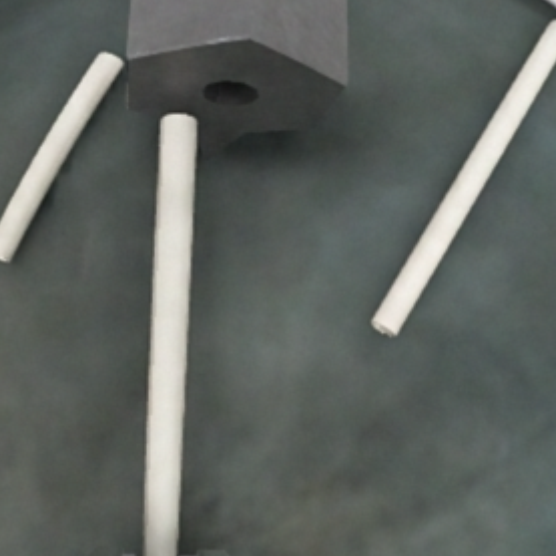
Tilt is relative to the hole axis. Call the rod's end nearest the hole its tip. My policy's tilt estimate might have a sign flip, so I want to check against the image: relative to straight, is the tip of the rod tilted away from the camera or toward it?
The tip is tilted toward the camera.
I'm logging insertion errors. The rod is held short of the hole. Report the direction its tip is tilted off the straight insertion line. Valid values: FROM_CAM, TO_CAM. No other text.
TO_CAM
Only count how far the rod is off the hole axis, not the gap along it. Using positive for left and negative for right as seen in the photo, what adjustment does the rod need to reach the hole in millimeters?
-7 mm
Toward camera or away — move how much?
3 mm toward the camera.
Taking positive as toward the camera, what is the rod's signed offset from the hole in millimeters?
-3 mm
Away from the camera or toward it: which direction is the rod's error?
Away from the camera.
